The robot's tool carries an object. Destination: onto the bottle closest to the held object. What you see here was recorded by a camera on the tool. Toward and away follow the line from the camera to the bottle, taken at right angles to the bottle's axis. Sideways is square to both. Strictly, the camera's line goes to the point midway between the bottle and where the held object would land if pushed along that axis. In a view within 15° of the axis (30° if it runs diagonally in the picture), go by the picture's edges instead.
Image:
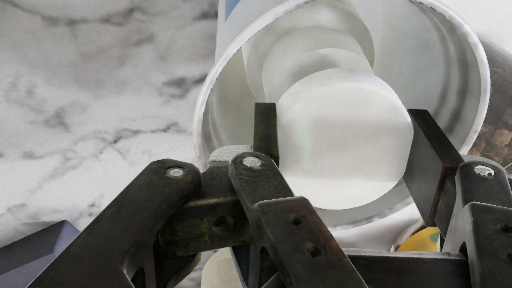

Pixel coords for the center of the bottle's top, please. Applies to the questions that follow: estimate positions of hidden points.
(322, 98)
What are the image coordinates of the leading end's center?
(336, 132)
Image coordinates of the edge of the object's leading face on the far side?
(355, 186)
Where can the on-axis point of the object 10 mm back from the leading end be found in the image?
(340, 146)
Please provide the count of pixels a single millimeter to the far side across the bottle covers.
2.2
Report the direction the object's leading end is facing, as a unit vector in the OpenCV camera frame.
[-0.02, -0.47, 0.88]
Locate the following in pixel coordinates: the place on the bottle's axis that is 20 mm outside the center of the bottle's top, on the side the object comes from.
(334, 131)
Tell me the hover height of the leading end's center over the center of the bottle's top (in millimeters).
17.5
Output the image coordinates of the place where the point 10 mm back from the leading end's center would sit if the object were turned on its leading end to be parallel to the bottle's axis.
(343, 151)
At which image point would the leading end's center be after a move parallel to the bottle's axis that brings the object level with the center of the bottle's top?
(325, 104)
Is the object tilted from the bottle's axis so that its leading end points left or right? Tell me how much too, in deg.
1° right
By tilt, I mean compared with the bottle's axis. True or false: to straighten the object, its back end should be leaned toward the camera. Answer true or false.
false
